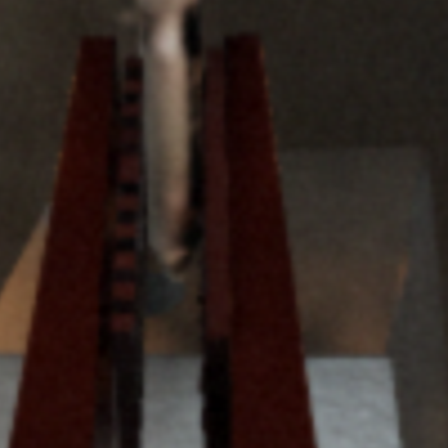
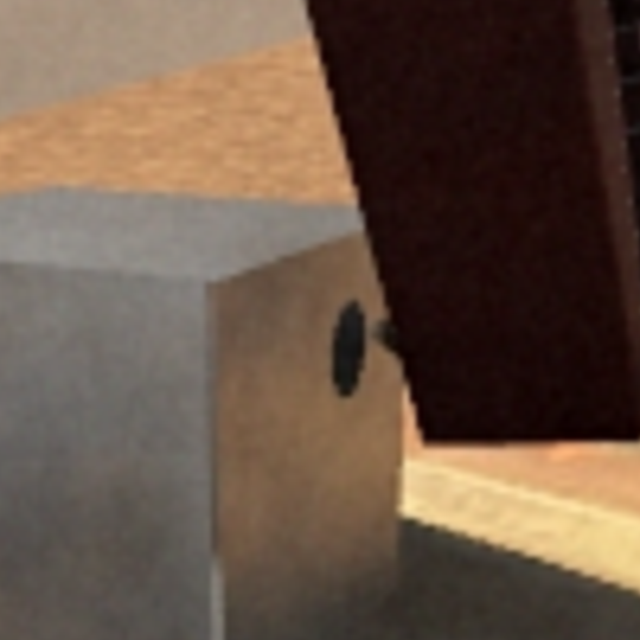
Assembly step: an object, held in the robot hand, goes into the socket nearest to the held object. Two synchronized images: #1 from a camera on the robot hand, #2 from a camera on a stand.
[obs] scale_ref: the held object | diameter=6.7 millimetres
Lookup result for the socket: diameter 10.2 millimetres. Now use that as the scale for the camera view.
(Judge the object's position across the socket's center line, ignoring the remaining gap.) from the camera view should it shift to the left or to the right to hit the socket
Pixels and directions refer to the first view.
to the left
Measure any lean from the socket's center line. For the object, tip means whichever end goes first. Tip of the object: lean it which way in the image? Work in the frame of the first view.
Right
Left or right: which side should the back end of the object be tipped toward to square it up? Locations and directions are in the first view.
Left
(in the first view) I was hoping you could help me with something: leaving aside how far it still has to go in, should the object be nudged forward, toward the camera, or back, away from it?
back
